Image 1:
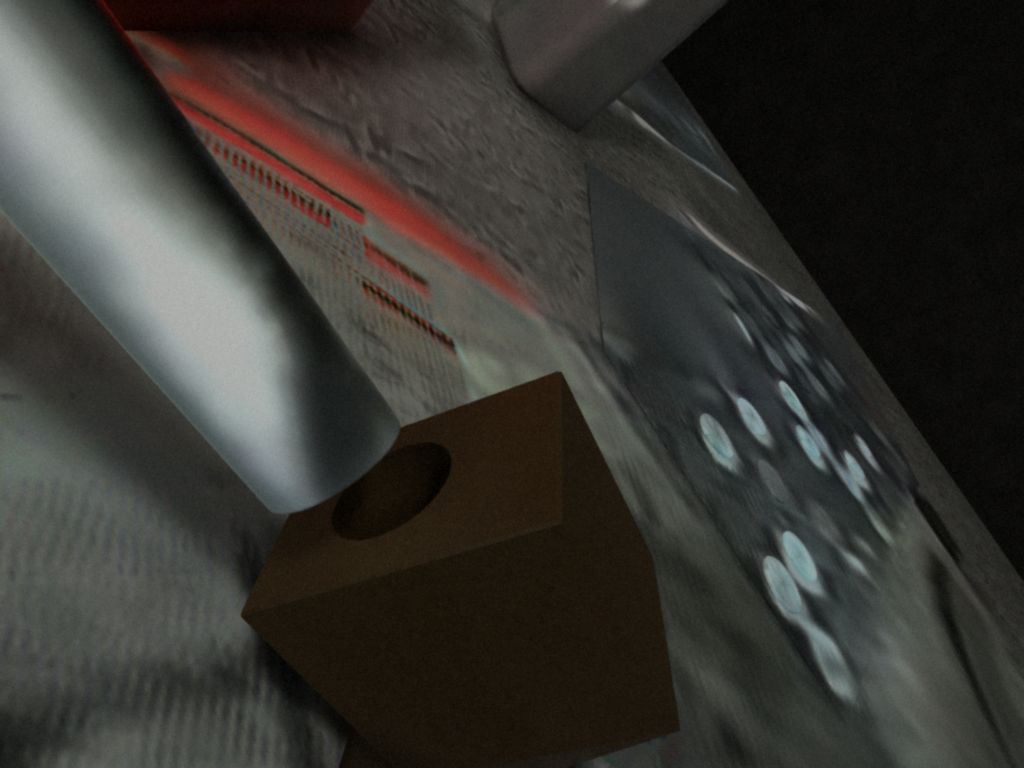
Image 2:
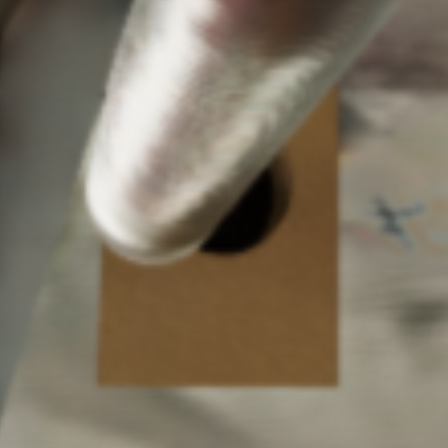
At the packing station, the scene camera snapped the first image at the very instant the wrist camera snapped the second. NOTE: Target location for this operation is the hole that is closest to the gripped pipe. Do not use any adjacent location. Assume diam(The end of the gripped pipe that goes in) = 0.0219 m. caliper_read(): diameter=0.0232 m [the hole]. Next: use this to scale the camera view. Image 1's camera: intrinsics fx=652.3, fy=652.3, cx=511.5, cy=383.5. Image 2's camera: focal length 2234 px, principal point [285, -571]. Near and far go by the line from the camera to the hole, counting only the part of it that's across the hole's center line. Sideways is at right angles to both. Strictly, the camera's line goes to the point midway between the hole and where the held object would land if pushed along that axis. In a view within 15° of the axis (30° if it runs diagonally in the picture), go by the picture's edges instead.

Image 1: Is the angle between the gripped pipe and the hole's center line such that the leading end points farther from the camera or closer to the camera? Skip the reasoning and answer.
closer
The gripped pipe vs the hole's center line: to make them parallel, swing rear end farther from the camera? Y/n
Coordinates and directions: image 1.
no
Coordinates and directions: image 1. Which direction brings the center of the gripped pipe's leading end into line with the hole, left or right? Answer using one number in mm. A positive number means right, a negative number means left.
4.5
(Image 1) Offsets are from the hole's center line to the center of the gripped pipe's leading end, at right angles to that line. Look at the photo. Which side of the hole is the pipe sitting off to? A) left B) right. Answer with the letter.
A
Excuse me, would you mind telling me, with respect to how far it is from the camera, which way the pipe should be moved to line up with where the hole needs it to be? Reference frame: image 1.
Farther from the camera
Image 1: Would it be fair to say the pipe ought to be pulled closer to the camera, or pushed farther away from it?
pushed
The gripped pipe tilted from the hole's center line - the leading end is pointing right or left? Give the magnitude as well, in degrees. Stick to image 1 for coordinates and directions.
right, 1°
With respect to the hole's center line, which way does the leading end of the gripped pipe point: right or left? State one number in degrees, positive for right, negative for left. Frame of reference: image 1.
1
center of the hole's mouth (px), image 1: [391, 488]
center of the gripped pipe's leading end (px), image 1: [337, 465]
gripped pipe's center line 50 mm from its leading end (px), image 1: [79, 140]
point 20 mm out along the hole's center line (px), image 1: [326, 398]
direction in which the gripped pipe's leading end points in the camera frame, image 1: [0.45, 0.77, 0.44]
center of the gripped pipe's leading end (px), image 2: [154, 191]
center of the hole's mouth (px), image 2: [224, 180]
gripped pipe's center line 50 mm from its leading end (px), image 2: [173, 152]
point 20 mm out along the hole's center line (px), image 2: [231, 170]
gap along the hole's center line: 14.9 mm
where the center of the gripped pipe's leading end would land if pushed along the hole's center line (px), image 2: [151, 197]
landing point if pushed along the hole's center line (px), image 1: [390, 534]
